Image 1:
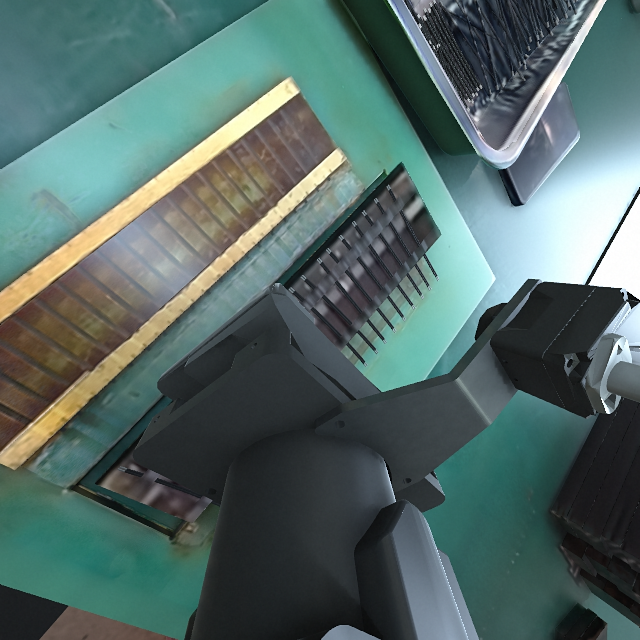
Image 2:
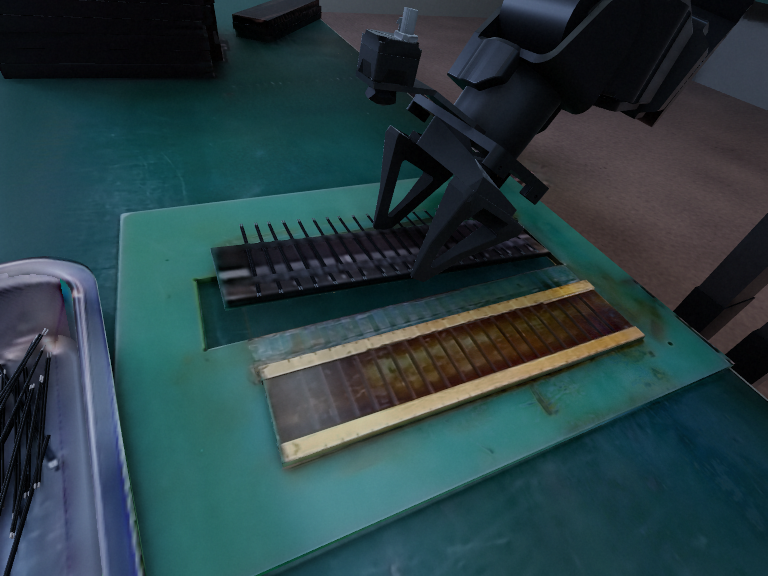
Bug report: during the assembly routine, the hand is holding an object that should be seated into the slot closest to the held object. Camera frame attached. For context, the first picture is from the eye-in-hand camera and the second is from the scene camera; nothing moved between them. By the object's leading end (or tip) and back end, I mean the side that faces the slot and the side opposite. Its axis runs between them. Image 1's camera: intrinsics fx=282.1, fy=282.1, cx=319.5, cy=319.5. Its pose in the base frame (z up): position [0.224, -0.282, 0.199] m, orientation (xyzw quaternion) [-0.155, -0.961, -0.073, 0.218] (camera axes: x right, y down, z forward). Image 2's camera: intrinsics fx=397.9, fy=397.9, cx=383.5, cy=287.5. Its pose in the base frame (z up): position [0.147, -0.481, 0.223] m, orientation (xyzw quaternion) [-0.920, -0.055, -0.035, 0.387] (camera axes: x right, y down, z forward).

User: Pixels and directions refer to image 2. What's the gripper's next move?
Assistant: Tilt the object's back end 2° left and 7° toward the camera, pivoting on its leading end. Then push it straight in.

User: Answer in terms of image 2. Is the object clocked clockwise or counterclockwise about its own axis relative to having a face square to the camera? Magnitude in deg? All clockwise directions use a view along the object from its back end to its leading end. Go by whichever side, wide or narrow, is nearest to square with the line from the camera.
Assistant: 34° counterclockwise
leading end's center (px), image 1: (299, 334)
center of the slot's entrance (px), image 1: (291, 331)
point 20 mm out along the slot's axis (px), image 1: (301, 334)
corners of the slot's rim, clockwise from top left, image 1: (383, 170), (424, 235), (172, 538), (70, 489)
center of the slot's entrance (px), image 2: (396, 270)
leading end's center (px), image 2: (400, 253)
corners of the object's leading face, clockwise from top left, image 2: (210, 251), (504, 219), (550, 256), (225, 311)
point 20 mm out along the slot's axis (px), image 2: (399, 252)
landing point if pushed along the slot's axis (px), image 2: (397, 271)
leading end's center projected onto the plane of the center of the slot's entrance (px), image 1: (290, 331)
